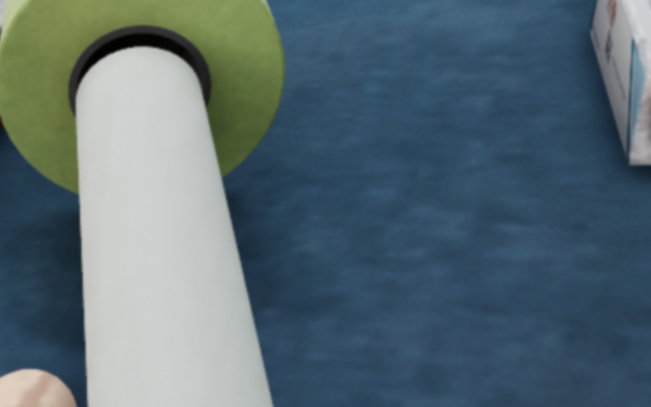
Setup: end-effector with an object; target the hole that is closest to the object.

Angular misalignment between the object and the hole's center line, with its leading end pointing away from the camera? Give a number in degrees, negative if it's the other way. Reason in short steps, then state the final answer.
Leading end at (138, 102)
50 mm back along its center line: (154, 224)
If it were straight, that would be at (149, 213)
The difference has a component of 11.0 px further from the camera
At about 3.23 px/mm, that's 11.0 / 3.23 = 3.4 mm
Its tail end leans asin(3.4 / 50) = 4° that way, so its leading end points nearer to the camera
=> -4

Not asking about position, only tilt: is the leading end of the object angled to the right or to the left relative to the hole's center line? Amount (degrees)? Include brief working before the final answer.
Leading end at (138, 102)
50 mm back along its center line: (154, 224)
If it were straight, that would be at (149, 213)
The difference has a component of 3.9 px to the right
At about 4.2 px/mm, that's 3.9 / 4.2 = 0.9 mm
Its tail end leans asin(0.9 / 50) = 1° that way, so its leading end points to the left
=> 1° left

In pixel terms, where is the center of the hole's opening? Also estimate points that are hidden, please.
(139, 92)

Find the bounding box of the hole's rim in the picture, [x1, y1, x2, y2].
[76, 33, 203, 144]

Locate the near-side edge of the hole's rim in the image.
(133, 33)

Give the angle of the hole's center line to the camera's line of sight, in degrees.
31

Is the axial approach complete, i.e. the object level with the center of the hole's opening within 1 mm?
no

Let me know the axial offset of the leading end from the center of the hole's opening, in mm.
6.1

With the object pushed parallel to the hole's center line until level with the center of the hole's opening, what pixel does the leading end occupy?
(137, 91)

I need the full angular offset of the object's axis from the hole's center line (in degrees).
4
